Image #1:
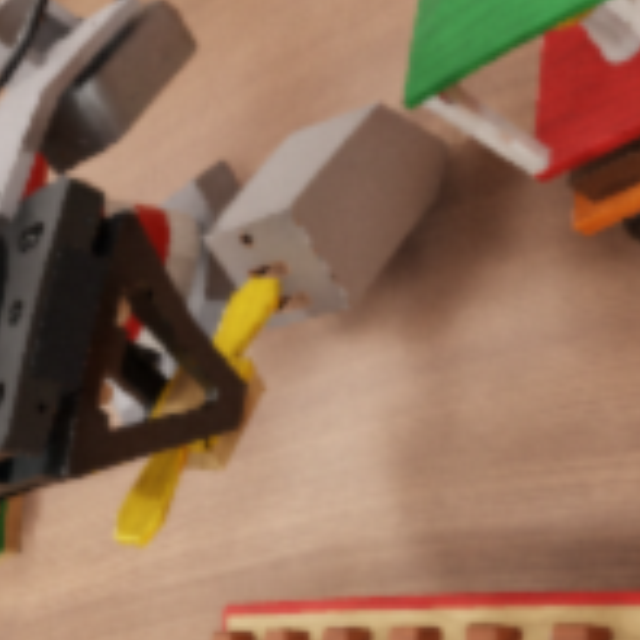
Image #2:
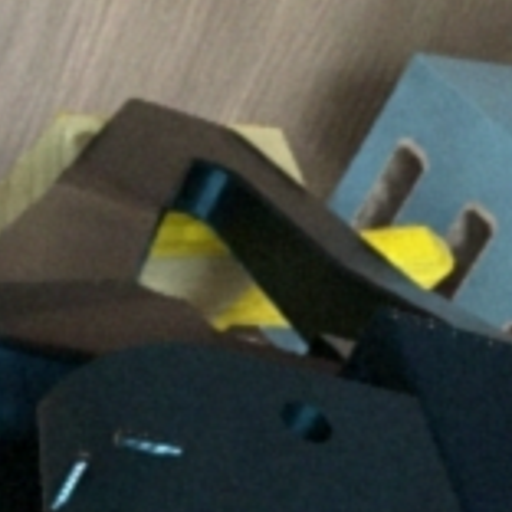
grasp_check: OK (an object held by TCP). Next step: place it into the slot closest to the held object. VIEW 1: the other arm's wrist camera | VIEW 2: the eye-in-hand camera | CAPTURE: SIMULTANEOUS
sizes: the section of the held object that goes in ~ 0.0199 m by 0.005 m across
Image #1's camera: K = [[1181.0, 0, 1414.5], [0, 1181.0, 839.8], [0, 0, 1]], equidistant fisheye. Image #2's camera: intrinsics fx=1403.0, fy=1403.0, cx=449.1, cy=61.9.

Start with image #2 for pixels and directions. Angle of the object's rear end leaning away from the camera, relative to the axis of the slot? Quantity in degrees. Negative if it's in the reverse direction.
+4.3
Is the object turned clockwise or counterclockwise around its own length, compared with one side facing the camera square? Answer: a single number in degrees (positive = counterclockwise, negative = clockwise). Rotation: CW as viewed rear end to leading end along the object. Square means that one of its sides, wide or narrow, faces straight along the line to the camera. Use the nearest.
+30.3
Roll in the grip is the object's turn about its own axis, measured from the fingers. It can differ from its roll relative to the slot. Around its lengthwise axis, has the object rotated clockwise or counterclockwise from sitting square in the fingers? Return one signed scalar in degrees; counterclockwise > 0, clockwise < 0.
-18.2
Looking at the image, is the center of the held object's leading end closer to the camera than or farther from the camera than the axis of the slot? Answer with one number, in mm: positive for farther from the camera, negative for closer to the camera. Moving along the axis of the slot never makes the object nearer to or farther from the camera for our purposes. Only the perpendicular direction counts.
+1.7
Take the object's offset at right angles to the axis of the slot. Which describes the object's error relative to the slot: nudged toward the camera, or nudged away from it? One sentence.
It's nudged away from the camera.
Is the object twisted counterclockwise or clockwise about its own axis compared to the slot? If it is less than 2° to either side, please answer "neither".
clockwise
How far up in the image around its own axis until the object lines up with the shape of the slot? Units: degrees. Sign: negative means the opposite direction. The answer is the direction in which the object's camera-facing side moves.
+18.8
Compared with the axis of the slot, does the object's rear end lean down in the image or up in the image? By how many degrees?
1.1° up
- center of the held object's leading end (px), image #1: (267, 281)
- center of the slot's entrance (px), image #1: (268, 272)
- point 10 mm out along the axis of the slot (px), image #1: (252, 294)
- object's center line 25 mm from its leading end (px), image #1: (230, 342)
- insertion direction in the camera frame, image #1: [0.05, -0.91, 0.40]
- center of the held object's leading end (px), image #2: (423, 275)
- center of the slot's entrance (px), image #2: (444, 275)
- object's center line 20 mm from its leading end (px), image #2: (319, 280)
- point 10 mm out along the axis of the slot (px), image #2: (400, 279)
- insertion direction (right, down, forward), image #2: [0.59, 0.08, 0.80]
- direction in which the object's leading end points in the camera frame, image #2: [0.65, 0.09, 0.76]
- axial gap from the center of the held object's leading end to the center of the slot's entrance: 2.8 mm
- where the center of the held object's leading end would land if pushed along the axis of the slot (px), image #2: (435, 275)
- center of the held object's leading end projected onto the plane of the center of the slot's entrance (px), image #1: (272, 274)
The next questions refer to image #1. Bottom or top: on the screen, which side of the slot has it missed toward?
bottom
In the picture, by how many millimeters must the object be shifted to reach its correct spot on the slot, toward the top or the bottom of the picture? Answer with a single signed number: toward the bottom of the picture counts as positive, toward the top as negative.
-1.7 mm
